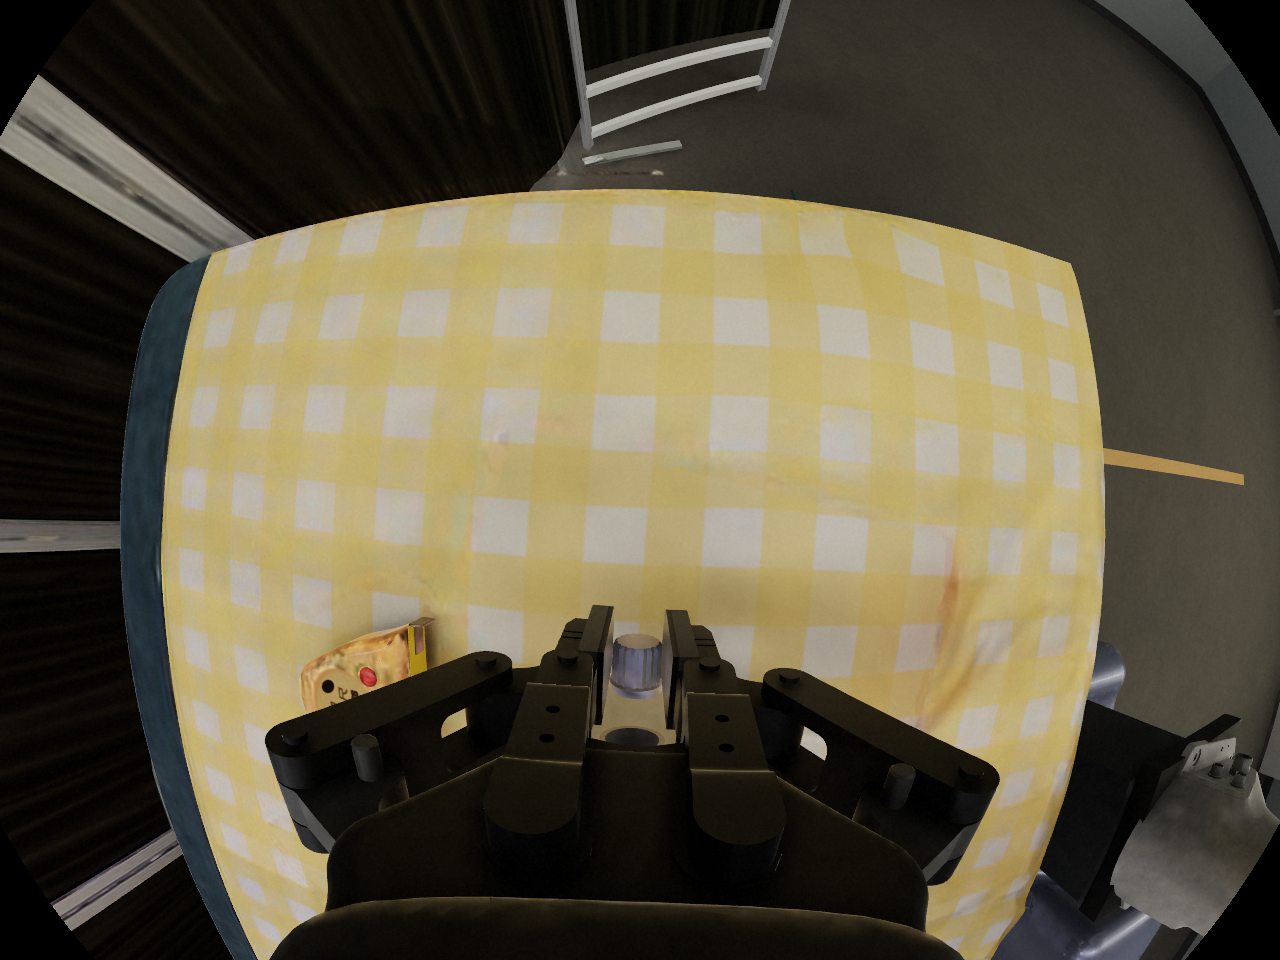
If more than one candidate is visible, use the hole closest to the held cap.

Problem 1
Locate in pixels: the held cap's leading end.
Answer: [635, 686]
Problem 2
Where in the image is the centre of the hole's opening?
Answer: [632, 738]
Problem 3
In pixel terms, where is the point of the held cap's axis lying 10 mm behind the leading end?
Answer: [637, 659]
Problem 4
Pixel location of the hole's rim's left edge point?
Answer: [605, 737]
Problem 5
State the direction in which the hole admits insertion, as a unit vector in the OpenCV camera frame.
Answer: [-0.04, 1.00, -0.06]
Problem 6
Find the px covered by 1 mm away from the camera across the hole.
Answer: 1.3
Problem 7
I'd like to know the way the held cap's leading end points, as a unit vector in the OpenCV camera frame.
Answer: [-0.05, 1.00, 0.05]
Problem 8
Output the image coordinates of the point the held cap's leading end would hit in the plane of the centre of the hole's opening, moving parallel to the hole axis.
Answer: [633, 739]
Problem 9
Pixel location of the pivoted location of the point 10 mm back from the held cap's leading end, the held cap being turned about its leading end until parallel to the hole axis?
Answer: [636, 657]
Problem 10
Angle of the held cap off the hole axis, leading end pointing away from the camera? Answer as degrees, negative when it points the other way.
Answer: 6
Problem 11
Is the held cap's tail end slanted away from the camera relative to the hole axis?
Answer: No
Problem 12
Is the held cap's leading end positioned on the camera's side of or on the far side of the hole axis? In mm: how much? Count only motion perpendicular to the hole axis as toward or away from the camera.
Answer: 0 mm
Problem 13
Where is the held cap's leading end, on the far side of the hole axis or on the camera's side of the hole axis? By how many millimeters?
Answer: 0 mm
